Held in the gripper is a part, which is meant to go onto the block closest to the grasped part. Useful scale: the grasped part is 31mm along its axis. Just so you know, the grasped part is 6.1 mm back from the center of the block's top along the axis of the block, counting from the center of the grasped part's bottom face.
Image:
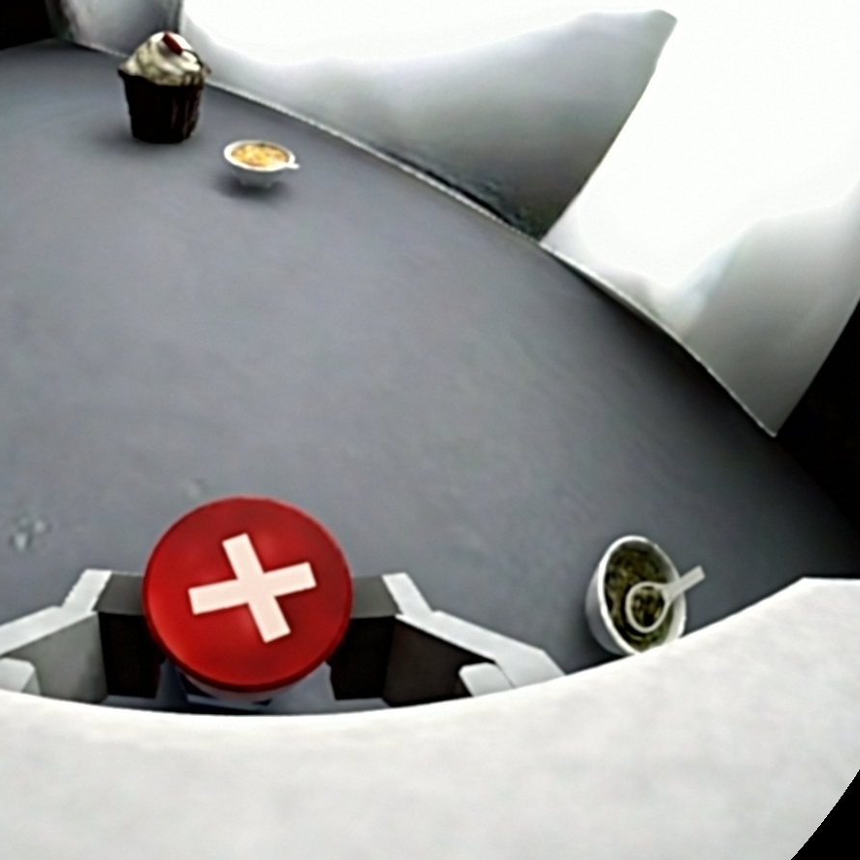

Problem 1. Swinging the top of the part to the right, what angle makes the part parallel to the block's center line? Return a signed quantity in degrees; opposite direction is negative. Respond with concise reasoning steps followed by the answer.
Bottom at [245, 628]
30 mm back along its center line: [247, 588]
If it were straight, that would be at [264, 589]
The difference has a component of 16.3 px to the left
At about 6.87 px/mm, that's 16.3 / 6.87 = 2.4 mm
Its top leans asin(2.4 / 30) = 5° that way, so its bottom points to the right
So: 5

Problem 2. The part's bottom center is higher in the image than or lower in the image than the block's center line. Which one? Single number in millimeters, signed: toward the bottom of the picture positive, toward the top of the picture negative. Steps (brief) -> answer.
Bottom at [245, 628], block at [237, 634]
Gap along the axis ≈ 6.1 mm
Pushed straight on, it lands at [242, 634]
Its miss has a component of 1.0 px toward the top of the picture
Scale that way ≈ 4.49 px/mm
Offset = 1.0 / 4.49 = 0.2 mm
So: -0.2
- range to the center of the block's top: 11.0 cm
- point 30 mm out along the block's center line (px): [252, 600]
